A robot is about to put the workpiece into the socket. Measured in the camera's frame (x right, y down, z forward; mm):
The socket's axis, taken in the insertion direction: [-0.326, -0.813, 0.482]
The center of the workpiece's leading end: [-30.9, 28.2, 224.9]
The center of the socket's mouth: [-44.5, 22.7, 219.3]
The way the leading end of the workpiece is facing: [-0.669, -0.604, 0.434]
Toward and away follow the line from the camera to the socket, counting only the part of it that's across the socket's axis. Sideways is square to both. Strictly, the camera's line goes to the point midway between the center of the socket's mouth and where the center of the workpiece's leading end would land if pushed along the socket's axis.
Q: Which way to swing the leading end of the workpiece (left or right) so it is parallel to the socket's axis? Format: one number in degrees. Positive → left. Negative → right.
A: -23
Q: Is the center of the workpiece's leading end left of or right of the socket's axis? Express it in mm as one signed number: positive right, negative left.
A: 12.5
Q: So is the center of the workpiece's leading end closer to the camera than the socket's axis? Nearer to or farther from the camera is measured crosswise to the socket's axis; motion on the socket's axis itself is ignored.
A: no
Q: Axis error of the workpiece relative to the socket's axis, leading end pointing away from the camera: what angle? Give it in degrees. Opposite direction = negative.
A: 5
